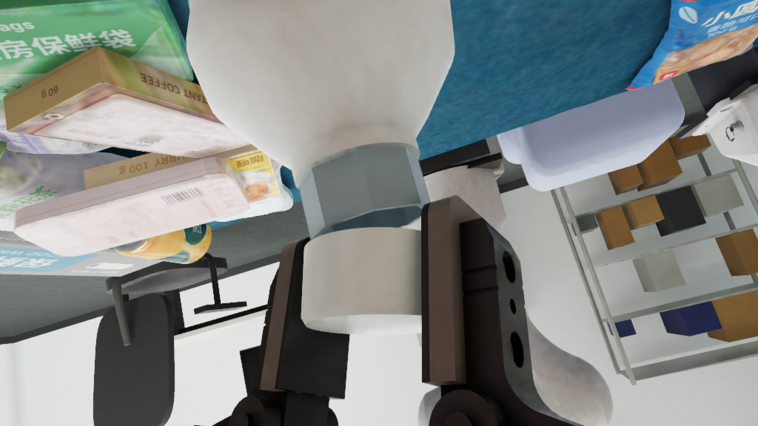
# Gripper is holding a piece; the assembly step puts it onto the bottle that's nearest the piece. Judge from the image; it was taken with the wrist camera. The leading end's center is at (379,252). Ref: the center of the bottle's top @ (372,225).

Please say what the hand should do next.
Tilt the piece's rear end 14 degrees right and 9 degrees away from the camera, pivoting on its leading end. Then push it straight on.
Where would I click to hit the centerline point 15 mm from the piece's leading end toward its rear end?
(379,315)
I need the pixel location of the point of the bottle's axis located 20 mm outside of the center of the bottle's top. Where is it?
(393,306)
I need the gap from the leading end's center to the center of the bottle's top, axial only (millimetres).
7 mm
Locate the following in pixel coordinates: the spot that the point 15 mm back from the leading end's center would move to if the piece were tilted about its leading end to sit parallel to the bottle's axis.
(395,313)
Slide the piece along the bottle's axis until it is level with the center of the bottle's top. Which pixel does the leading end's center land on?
(372,225)
